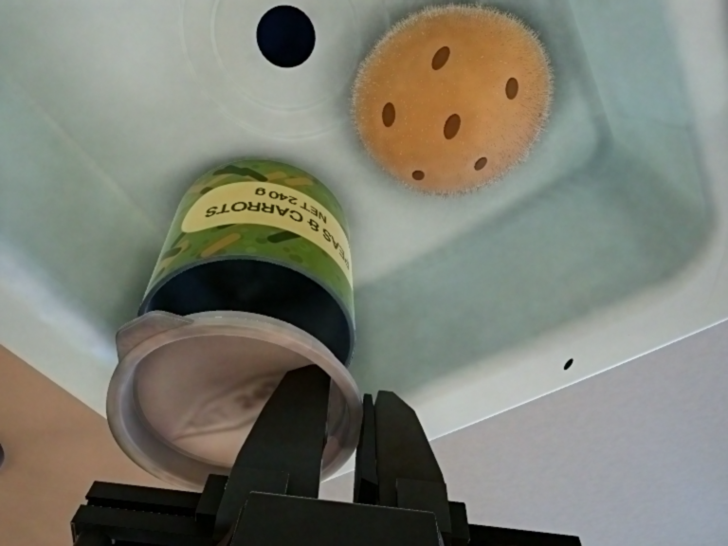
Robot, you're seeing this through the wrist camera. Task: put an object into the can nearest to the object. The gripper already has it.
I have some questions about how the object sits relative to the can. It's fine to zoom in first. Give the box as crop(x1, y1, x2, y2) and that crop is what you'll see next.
crop(10, 166, 390, 546)
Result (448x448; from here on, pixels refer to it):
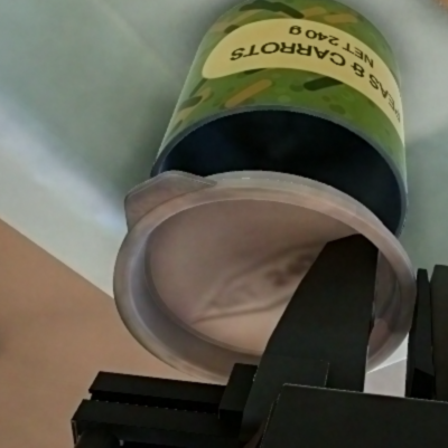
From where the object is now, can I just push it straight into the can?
Yes. It's lined up and straight, so push it straight in.
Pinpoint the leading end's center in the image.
(273, 270)
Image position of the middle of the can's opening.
(280, 208)
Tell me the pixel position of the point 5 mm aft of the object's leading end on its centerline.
(270, 287)
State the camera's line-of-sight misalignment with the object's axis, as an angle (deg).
47 degrees
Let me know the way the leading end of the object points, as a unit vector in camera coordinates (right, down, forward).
[-0.04, -0.58, 0.82]
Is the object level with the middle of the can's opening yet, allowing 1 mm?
no
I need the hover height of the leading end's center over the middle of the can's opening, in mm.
20.4 mm
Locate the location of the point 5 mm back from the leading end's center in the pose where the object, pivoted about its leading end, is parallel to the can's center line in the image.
(270, 287)
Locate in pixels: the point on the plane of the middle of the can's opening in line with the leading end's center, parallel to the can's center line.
(282, 207)
